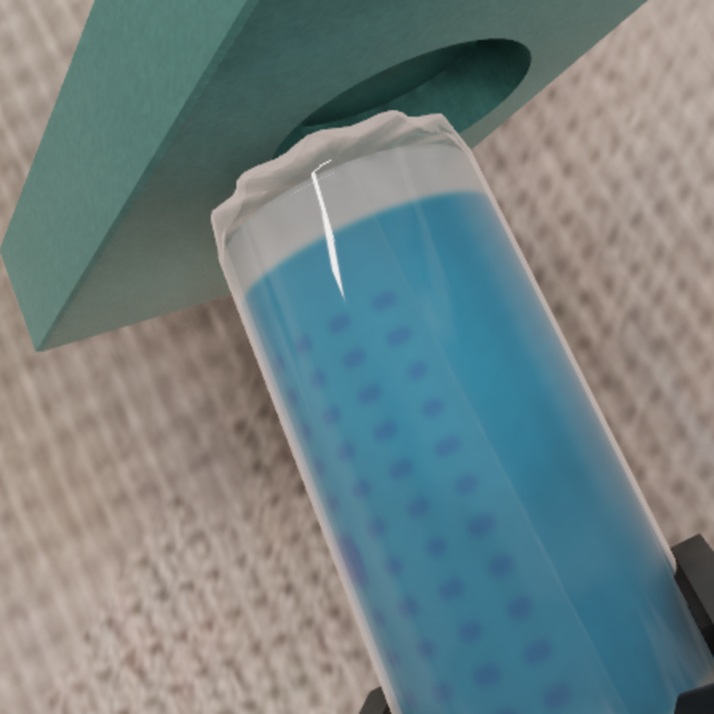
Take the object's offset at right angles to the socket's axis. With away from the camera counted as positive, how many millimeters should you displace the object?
-5 mm

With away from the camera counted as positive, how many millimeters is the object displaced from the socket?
5 mm

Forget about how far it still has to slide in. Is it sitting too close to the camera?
No

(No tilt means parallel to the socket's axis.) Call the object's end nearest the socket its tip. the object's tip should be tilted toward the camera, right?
yes

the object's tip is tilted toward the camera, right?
no

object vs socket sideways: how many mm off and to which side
15 mm, left

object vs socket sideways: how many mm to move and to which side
15 mm, right
